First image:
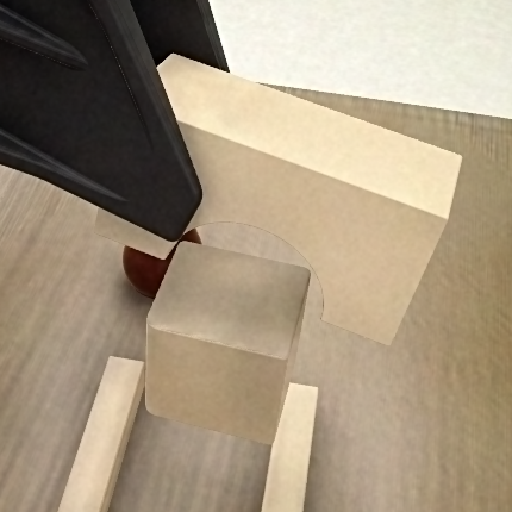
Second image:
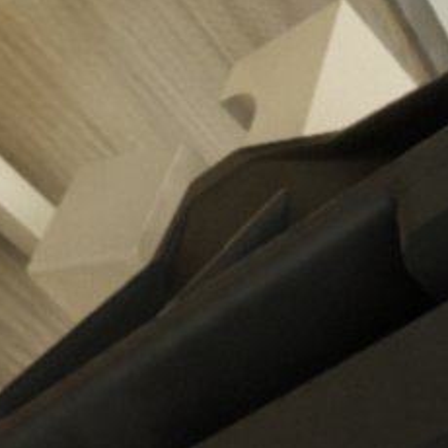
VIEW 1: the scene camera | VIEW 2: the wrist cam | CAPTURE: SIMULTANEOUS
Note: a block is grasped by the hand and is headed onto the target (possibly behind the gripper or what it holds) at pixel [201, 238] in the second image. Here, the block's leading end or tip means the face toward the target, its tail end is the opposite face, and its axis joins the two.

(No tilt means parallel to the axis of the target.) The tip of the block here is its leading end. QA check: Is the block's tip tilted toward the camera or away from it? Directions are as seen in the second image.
The tip is tilted 2° away from the camera.

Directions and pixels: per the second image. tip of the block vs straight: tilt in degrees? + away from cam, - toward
+2°

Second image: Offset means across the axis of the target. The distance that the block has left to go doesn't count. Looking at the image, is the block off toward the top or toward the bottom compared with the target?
It's off toward the top of the image.

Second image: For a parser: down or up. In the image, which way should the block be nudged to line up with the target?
down

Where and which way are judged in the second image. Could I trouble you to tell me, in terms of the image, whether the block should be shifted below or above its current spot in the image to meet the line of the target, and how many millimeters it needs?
Below, 4.5 mm

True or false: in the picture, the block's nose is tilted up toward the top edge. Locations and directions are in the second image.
False

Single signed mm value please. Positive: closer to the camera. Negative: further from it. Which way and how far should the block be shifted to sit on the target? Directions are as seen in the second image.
1.5

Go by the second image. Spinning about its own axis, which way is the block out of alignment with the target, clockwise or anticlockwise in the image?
It's out clockwise.
